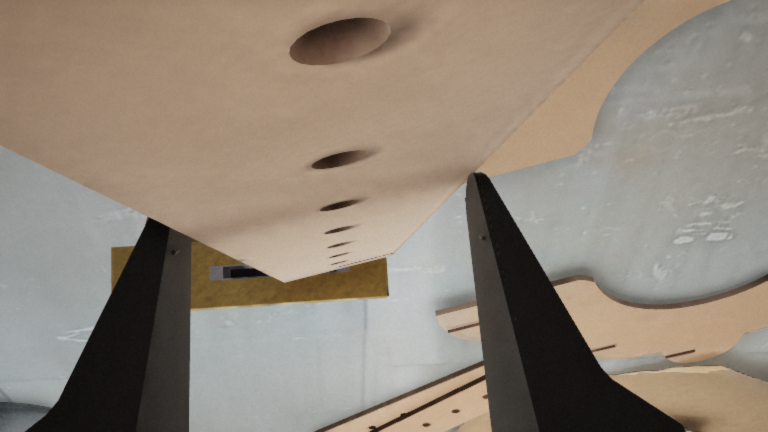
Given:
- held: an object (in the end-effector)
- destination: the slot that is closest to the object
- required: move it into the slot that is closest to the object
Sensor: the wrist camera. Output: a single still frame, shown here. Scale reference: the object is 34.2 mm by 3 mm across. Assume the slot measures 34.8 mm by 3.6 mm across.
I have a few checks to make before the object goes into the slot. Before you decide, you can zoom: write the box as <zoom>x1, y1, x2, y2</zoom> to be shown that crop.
<zoom>160, 42, 550, 432</zoom>
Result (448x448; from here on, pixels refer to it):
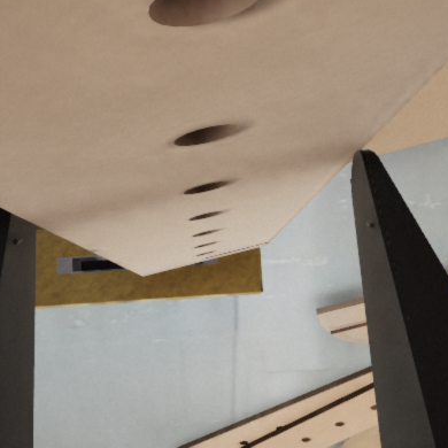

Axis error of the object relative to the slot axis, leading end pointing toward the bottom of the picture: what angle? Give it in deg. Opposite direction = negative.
-0.4

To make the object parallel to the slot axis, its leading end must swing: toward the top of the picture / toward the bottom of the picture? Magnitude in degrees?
down, 0.4°

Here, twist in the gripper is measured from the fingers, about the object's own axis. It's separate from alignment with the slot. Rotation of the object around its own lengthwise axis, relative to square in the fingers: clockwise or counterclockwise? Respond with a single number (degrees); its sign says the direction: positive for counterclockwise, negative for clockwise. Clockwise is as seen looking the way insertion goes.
+11.1

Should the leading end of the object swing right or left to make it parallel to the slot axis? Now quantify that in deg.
right, 1.4°

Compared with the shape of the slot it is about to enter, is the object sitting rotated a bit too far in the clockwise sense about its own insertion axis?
No

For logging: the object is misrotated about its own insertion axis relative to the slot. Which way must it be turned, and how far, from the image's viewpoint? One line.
clockwise 10.5 degrees

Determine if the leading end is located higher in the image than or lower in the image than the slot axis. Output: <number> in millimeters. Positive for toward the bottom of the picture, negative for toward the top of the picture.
-1.5

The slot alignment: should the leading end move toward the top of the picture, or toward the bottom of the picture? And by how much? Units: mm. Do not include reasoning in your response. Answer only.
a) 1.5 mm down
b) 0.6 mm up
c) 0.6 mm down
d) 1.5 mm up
a

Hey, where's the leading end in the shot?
(203, 255)

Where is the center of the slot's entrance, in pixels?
(137, 260)

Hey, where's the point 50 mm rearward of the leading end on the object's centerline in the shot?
(203, 238)

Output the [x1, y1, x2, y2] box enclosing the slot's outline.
[72, 250, 203, 271]

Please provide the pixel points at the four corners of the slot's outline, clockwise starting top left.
(72, 258), (202, 250), (203, 263), (72, 271)

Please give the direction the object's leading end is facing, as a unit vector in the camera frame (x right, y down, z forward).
[-0.07, 0.14, 0.99]

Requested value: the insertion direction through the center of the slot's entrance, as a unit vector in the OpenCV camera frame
[-0.04, 0.15, 0.99]

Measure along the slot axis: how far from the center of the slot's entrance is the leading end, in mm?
Can't tell exactly when looking along the axis: roughly 0 to 16 mm. A look from the side would help.

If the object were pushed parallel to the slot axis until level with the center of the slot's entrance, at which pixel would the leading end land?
(204, 255)

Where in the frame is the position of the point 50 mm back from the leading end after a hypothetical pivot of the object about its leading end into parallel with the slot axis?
(197, 236)

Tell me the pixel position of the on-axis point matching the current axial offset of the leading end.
(137, 260)
